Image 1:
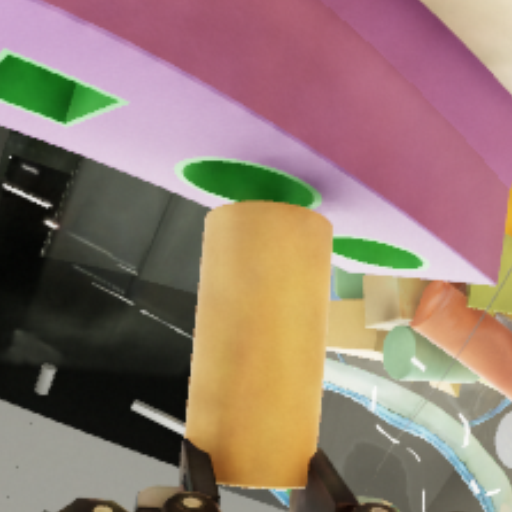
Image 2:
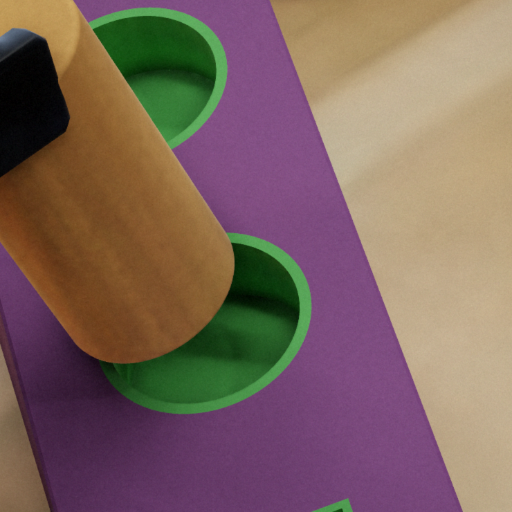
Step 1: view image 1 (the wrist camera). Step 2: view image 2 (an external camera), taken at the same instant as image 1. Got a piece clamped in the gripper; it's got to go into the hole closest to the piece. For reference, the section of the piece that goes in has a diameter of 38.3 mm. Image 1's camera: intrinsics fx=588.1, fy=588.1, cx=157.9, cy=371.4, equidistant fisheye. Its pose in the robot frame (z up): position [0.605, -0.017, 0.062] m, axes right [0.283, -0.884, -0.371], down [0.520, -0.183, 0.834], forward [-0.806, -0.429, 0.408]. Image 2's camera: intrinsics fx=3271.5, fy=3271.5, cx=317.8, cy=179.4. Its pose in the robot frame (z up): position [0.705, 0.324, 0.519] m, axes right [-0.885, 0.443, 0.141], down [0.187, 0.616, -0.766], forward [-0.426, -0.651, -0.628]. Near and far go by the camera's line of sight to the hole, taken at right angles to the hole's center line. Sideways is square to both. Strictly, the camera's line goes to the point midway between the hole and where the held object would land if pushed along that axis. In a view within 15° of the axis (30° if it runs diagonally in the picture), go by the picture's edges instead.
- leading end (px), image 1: (269, 221)
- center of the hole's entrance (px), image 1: (247, 186)
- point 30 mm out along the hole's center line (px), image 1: (227, 281)
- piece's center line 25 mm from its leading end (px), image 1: (264, 303)
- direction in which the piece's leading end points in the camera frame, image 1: [0.09, -1.00, 0.03]
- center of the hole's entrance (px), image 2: (203, 321)
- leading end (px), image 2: (151, 288)
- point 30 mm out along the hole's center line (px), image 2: (164, 231)
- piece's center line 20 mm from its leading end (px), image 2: (109, 229)
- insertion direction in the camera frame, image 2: [0.23, 0.62, 0.75]
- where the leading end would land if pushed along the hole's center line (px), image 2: (163, 317)
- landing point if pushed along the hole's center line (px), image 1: (275, 190)
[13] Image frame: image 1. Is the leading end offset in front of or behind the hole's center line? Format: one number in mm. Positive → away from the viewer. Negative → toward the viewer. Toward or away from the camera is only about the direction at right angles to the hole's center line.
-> -2
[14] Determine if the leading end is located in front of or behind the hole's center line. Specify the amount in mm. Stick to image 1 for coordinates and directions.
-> 2 mm in front
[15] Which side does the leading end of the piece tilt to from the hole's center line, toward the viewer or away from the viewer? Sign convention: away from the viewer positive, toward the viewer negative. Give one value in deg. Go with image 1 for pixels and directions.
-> 4
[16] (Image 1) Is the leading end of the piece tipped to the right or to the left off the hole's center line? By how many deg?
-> 8° left
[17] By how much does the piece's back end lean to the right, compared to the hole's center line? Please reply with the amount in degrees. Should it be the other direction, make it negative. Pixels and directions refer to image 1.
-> 8
